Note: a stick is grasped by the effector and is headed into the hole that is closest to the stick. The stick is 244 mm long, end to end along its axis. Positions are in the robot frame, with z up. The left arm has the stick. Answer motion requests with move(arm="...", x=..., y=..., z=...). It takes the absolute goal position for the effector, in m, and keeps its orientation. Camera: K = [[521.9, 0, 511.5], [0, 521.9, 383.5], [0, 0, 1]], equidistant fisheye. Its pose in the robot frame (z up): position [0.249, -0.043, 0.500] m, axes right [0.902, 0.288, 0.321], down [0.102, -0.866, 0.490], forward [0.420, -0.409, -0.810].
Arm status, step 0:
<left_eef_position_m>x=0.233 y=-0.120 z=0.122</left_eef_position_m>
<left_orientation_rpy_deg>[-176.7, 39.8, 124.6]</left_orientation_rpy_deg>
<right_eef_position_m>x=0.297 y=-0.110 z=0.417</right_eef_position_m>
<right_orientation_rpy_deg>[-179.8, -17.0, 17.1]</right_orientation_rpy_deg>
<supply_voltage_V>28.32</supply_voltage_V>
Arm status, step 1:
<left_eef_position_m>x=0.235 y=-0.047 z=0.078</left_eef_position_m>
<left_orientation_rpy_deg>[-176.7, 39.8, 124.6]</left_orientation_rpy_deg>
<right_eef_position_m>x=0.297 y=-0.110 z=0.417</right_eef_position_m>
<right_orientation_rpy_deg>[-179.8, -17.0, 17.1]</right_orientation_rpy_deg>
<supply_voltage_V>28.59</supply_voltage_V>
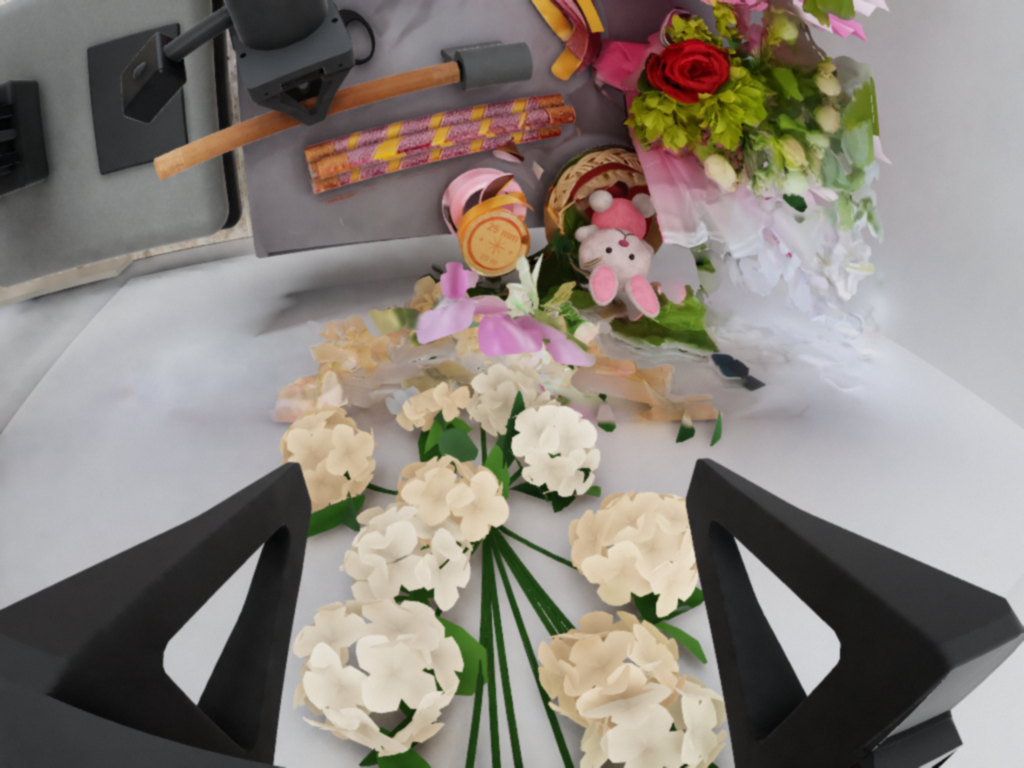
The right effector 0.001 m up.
move(arm="right", x=0.297, y=-0.110, z=0.418)
